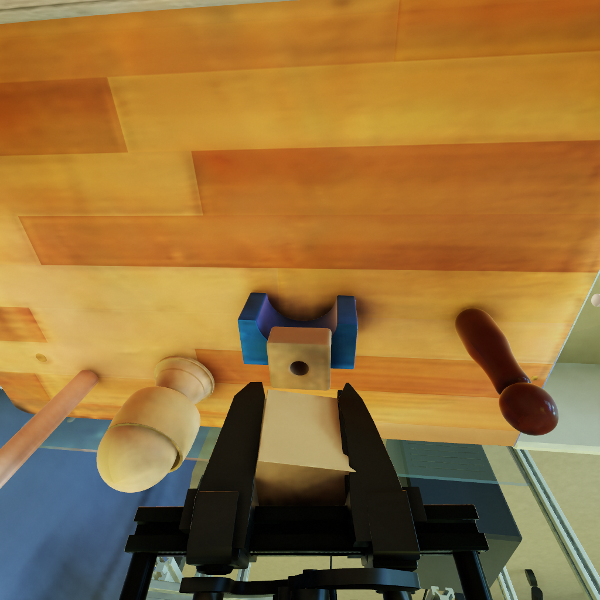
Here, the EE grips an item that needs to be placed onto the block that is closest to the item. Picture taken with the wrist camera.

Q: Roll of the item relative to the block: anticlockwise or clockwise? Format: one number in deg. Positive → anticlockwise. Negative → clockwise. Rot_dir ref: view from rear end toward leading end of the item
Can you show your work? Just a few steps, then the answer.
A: Across its leading end, its midline runs from (263, 416) to (337, 425)
Matched to the block, that would run from (263, 421) to (338, 420)
So it's rolled about 11° clockwise
Answer: -11

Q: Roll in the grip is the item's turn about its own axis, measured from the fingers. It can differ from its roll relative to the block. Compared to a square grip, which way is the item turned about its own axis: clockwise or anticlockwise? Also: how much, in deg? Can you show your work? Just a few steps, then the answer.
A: Across its leading end, its midline runs from (263, 416) to (337, 425)
Square in the fingers, that would run from (263, 421) to (338, 420)
So it's rolled about 11° clockwise
Answer: 11° clockwise

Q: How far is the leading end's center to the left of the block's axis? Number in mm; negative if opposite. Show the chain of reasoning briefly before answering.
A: Leading end at (300, 420), block at (299, 368)
Gap along the axis ≈ 31.2 mm
Pushed straight on, it lands at (307, 366)
Its miss has a component of 8.1 px to the right
Scale that way ≈ 2.09 px/mm
Offset = 8.1 / 2.09 = 3.9 mm
Answer: -3.9

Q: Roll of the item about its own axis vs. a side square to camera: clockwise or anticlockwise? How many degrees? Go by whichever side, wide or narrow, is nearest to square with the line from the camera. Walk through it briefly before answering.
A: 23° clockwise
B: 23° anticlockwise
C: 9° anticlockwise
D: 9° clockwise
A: Across its leading end, its midline runs from (263, 416) to (337, 425)
Square to the camera, that would run from (263, 420) to (338, 421)
So it's rolled about 9° clockwise
Answer: D

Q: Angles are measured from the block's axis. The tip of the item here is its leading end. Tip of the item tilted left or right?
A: Left

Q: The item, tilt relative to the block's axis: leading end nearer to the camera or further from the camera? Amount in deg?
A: 3° further

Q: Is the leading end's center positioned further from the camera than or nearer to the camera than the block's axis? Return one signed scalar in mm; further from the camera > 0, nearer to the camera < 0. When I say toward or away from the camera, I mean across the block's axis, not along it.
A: -2.2

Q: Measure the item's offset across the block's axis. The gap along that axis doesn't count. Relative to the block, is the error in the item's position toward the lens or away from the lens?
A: Toward the lens

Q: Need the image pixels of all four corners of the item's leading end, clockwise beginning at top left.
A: (267, 388), (346, 399), (330, 449), (259, 440)

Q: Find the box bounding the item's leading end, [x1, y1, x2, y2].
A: [259, 388, 346, 449]

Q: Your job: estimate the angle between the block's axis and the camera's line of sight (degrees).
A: 43

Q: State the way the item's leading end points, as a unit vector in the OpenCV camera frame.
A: [0.01, -0.47, 0.88]

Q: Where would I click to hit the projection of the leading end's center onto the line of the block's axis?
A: (290, 423)
